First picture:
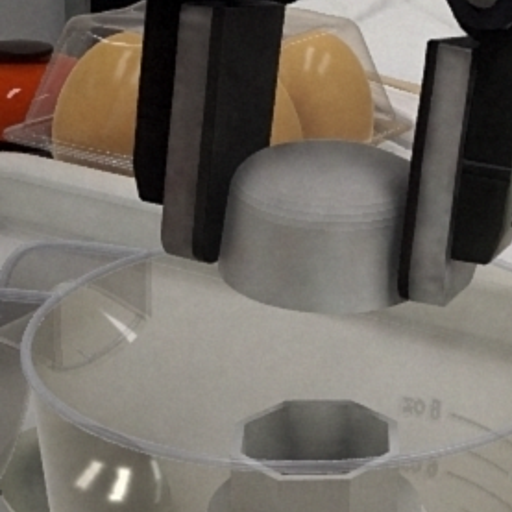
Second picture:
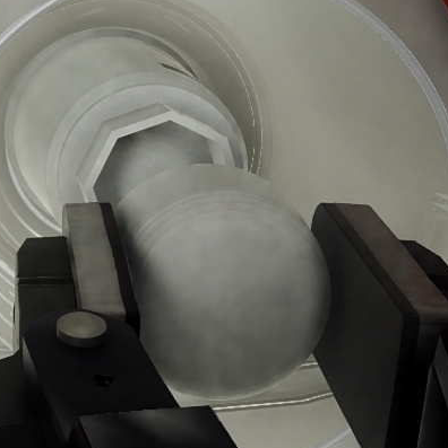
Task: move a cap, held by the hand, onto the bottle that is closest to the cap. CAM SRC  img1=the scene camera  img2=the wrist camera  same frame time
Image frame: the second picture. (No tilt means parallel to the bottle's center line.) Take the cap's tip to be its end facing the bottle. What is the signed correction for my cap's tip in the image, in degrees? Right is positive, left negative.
-2°
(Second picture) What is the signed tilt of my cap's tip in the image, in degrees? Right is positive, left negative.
2°
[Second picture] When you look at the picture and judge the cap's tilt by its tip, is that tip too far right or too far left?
The tip is too far right.
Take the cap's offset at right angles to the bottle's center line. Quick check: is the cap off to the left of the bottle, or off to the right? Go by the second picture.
It's off to the right.
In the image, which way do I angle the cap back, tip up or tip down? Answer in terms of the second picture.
Tip up
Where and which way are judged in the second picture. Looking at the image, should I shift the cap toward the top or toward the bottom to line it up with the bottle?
Shift it toward the top of the image.
